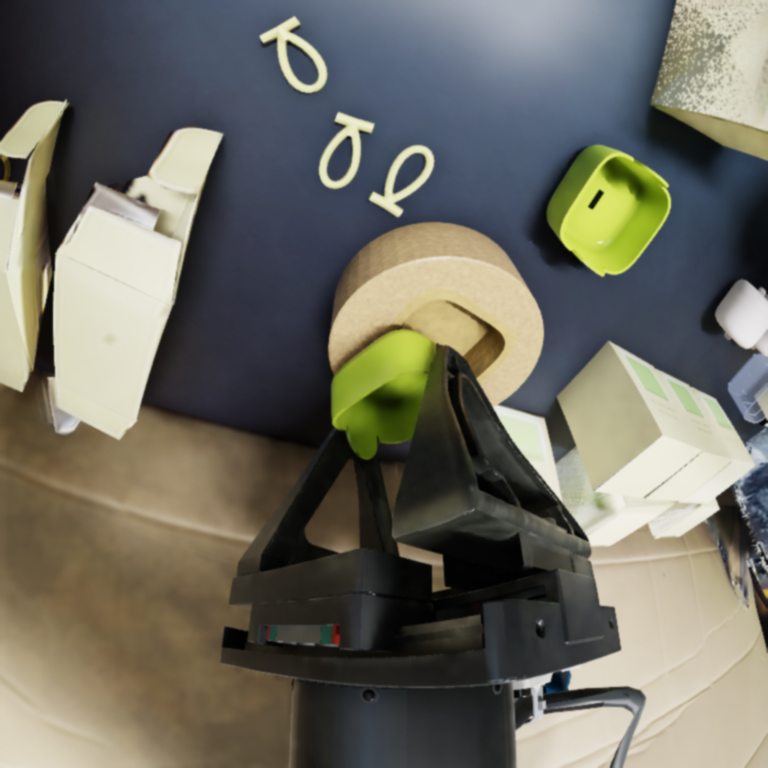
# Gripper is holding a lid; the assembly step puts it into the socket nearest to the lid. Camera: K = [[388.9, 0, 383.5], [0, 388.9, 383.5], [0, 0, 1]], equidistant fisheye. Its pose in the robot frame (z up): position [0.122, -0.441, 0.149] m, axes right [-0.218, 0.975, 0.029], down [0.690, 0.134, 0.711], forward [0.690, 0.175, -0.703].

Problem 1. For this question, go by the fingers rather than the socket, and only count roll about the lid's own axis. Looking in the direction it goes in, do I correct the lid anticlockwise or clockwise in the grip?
anticlockwise
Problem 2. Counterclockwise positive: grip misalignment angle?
-2°
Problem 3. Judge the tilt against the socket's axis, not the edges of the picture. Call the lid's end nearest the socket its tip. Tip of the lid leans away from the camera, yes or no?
No
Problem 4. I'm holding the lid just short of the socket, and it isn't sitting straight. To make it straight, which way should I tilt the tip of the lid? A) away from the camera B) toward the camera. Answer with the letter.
A
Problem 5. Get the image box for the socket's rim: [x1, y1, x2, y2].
[373, 299, 503, 401]
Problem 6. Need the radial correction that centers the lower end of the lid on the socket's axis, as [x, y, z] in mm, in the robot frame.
[-5.5, 17.9, 0.0]
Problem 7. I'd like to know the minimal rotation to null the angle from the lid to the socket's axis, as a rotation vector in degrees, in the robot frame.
[10, -9, 0]
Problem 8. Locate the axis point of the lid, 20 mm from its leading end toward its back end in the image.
[402, 409]
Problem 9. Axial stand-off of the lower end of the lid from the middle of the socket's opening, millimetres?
3.8 mm
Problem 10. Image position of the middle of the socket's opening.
[439, 356]
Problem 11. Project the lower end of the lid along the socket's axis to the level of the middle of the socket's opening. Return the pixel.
[393, 359]
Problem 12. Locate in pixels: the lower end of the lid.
[393, 366]
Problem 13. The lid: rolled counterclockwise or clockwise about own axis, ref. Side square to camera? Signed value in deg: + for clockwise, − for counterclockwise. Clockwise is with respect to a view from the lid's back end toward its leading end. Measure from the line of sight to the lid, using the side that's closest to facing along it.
-36
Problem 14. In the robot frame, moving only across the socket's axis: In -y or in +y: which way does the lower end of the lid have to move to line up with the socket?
+y
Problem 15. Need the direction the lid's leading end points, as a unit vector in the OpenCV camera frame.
[-0.15, -0.82, 0.55]
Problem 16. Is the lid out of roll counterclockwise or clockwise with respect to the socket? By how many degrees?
11° clockwise
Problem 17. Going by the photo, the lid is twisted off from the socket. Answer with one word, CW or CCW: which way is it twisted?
CW
